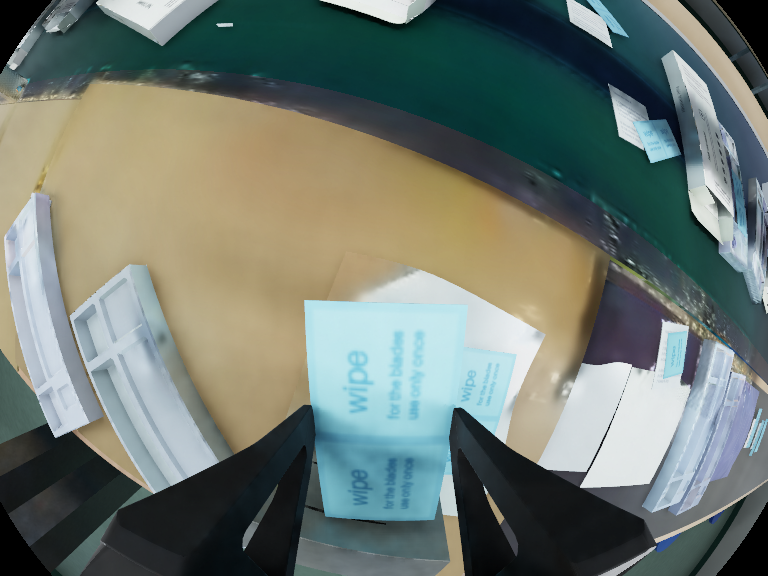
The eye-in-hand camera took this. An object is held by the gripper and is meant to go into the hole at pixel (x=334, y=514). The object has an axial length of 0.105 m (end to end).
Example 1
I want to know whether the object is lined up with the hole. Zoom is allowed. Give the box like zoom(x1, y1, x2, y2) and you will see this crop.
zoom(240, 136, 680, 576)
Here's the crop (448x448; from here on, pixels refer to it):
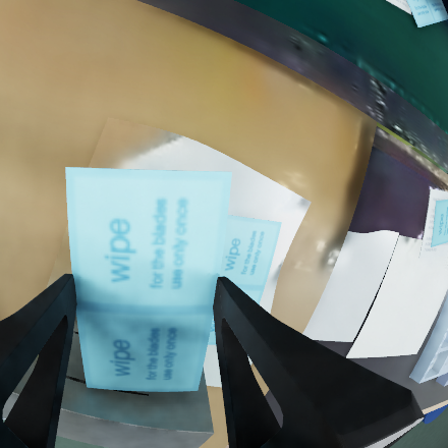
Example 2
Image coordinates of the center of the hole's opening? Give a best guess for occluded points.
(95, 385)
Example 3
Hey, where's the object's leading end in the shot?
(142, 390)
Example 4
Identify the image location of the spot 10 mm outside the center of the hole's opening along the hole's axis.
(100, 374)
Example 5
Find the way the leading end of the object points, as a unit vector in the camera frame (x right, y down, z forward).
[-0.03, 0.98, 0.19]
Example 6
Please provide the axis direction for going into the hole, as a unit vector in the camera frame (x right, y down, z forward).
[-0.30, 0.93, 0.19]
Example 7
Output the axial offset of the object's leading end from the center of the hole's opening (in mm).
8 mm
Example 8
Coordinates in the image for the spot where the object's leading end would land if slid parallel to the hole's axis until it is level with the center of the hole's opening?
(137, 398)
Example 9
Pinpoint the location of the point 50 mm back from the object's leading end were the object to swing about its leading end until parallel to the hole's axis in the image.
(181, 320)
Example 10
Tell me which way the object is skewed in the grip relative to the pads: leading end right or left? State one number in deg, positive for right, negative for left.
0
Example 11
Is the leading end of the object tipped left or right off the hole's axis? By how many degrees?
right, 15 degrees
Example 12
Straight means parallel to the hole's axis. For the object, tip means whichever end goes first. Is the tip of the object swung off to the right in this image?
Yes.
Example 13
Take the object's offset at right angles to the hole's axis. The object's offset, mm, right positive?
21 mm
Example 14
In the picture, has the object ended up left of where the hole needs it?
No
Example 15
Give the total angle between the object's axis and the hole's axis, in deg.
16 degrees
